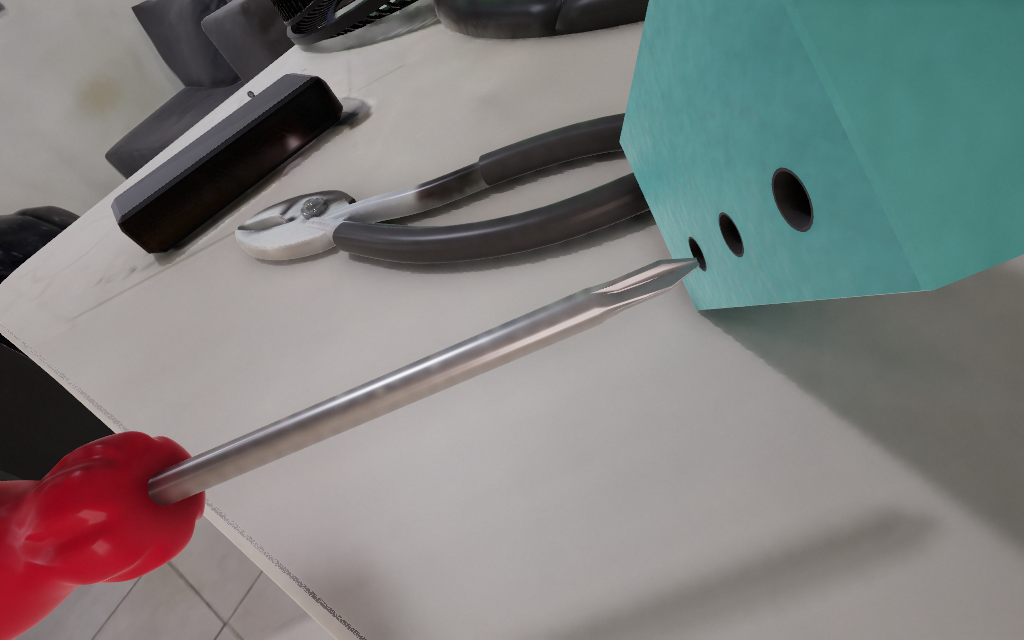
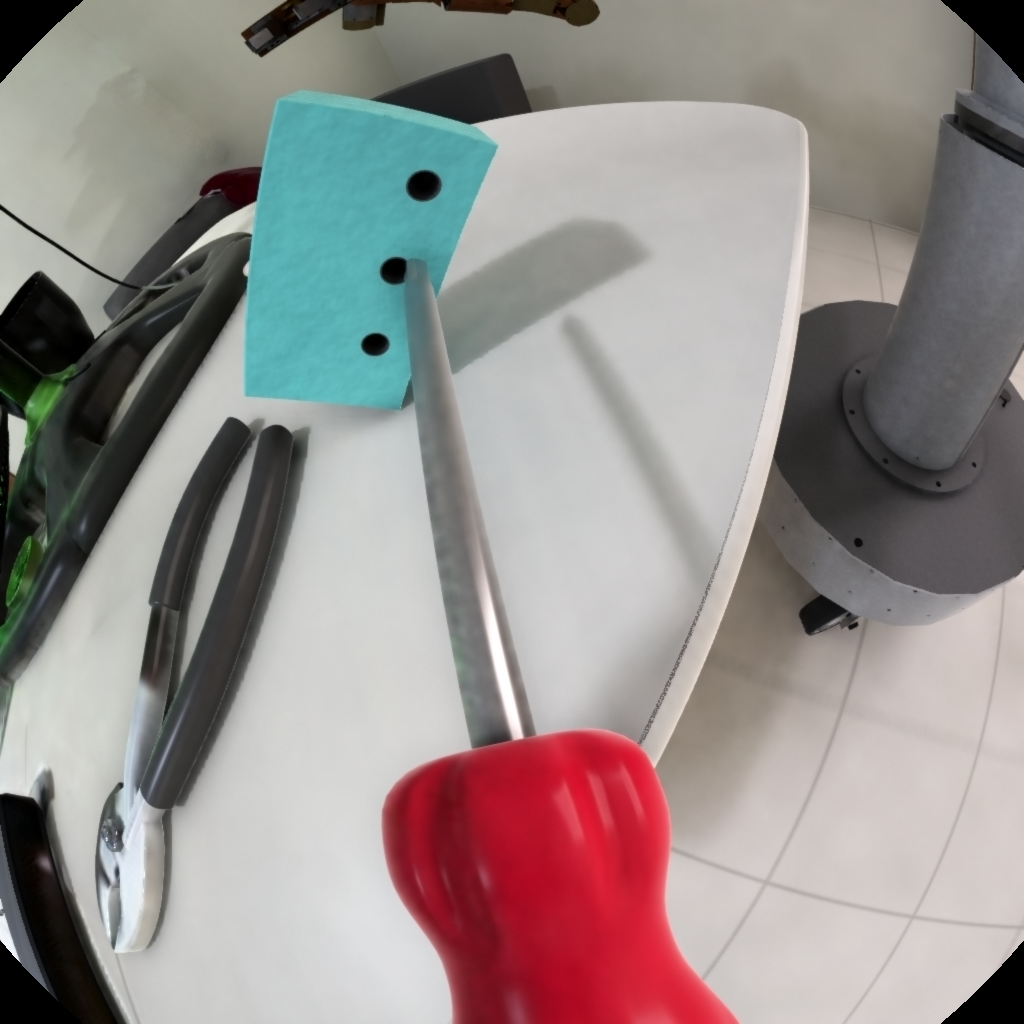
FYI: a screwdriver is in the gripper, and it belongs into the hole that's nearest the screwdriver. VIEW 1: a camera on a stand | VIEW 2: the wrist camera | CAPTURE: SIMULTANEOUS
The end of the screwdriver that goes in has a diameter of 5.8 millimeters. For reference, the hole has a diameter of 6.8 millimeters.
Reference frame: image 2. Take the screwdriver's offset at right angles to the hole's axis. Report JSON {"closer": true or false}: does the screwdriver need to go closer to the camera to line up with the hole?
{"closer": false}
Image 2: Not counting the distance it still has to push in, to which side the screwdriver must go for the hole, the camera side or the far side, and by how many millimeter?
To the far side, 5.9 mm.
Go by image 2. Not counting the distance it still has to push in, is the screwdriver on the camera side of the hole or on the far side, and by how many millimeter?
On the camera side, 5.9 mm.
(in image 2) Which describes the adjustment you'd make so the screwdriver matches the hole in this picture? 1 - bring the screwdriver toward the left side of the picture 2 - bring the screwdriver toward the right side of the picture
1
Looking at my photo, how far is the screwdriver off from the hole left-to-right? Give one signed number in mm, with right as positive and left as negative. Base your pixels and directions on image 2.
+4.3 mm
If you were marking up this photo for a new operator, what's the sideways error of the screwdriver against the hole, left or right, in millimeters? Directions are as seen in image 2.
Right, 4.3 mm
